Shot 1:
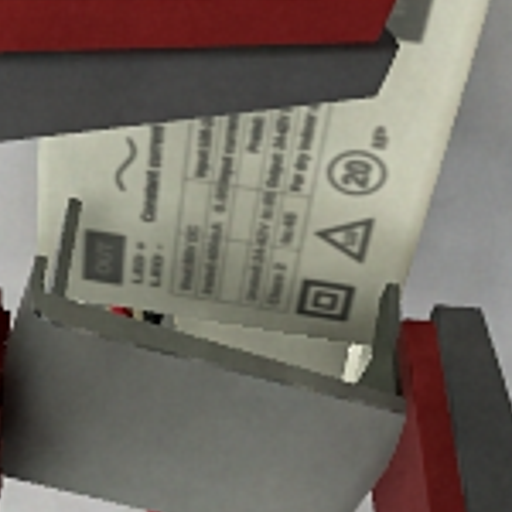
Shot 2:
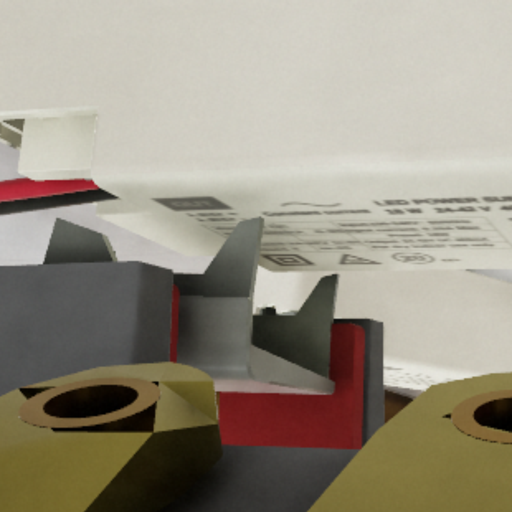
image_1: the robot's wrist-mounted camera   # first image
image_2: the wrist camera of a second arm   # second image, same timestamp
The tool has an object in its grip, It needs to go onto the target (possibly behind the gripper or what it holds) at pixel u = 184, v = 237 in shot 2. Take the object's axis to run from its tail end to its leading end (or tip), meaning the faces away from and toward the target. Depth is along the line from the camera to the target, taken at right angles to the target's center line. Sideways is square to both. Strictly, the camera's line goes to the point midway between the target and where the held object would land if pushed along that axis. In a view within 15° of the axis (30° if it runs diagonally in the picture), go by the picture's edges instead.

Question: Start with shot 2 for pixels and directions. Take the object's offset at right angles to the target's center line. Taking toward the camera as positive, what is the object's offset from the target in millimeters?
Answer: 11.4 mm
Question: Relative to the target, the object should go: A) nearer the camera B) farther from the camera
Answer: B
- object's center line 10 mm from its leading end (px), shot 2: (214,328)
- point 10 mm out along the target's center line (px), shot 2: (176,310)
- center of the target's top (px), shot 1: (259,355)
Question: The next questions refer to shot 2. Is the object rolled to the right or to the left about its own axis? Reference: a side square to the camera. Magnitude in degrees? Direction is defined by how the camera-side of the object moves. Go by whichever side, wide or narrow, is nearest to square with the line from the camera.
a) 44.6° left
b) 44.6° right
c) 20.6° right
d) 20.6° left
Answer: d
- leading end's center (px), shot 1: (204,310)
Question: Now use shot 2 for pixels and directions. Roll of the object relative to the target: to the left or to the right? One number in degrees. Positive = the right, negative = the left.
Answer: 12.3
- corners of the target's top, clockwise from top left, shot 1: (177,304), (356,332), (337,405), (167,377)
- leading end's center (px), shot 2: (218,247)
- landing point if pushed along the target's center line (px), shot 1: (208,286)
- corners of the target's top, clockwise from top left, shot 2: (90,215), (181,212), (265,255), (186,257)
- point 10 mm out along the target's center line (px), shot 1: (252,424)
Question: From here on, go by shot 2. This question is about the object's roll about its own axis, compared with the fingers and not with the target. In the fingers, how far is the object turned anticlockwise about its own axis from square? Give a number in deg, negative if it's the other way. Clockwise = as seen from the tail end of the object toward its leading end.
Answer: -13.4
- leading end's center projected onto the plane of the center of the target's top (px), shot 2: (221,219)
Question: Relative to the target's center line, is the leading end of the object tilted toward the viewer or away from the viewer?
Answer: toward
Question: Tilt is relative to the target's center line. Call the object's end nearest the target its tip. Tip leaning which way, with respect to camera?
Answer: Toward the camera.
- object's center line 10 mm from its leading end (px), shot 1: (200,382)
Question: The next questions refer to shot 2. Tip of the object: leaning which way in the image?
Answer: Left
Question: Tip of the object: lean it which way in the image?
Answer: Right
